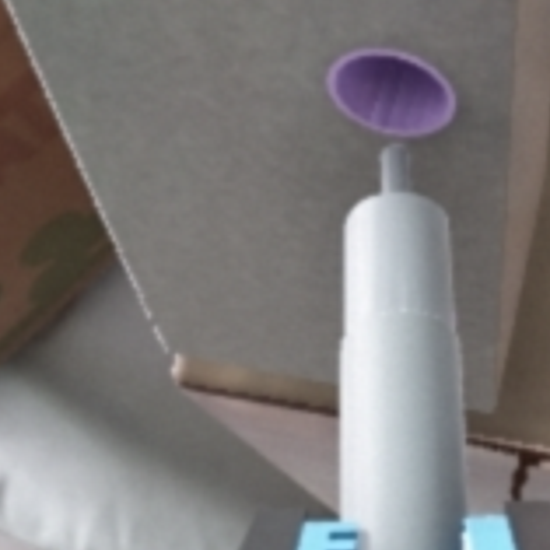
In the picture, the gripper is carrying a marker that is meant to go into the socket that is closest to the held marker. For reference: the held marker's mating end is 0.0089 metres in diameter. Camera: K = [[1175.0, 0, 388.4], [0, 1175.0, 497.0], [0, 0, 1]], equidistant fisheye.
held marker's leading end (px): (395, 147)
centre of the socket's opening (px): (391, 94)
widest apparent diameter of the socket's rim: 117 px
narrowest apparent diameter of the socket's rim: 72 px
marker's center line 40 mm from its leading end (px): (406, 546)
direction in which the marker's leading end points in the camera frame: [-0.02, -0.90, 0.44]
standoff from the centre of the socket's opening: 3.0 mm
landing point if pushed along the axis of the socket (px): (402, 122)

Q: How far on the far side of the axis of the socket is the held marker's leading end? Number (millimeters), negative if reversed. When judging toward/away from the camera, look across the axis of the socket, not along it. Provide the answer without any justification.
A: 3.7

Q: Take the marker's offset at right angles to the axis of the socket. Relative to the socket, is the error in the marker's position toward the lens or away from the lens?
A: Away from the lens

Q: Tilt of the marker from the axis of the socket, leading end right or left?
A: left

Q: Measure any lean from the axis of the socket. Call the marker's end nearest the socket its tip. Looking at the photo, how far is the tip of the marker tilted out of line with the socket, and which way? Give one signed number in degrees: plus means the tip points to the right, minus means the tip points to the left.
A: -13°

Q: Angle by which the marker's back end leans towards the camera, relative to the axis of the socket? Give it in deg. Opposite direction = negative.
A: 9

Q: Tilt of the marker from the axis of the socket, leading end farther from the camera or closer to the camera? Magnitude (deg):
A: farther, 9 deg
